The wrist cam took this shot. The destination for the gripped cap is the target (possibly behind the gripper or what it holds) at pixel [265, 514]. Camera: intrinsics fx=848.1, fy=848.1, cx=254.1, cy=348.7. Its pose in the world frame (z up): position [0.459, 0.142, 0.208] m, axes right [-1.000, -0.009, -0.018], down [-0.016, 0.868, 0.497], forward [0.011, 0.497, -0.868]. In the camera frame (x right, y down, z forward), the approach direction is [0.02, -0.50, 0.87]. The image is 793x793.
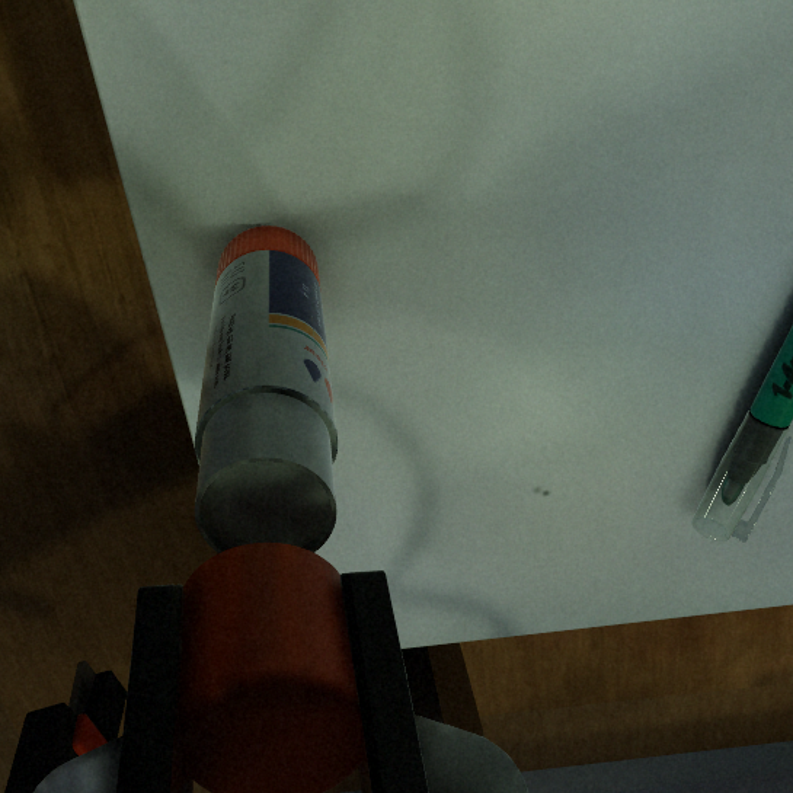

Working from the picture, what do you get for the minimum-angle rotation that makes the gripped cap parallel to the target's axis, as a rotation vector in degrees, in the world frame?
[-2, 3, 0]
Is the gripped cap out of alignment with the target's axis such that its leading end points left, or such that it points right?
left
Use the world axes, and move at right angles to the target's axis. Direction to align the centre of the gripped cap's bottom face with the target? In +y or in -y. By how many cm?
-y, 0.88 cm
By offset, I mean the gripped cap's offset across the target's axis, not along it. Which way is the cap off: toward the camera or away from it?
Away from the camera, 8.8 mm.
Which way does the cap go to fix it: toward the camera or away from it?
Toward the camera, 8.8 mm.
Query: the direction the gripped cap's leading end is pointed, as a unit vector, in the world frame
[0.05, 0.03, -1.00]
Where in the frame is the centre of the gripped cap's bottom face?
(264, 607)
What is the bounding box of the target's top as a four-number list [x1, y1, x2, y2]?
[194, 457, 336, 567]
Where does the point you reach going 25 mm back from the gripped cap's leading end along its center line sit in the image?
(272, 744)
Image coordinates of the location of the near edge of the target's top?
(266, 457)
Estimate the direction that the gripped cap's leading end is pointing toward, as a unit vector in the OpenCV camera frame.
[-0.03, -0.47, 0.88]
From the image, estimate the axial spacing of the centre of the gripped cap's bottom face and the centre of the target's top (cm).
1.21 cm
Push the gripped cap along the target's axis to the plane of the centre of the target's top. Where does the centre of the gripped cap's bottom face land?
(264, 553)
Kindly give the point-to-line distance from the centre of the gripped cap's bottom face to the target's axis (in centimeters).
0.88 cm
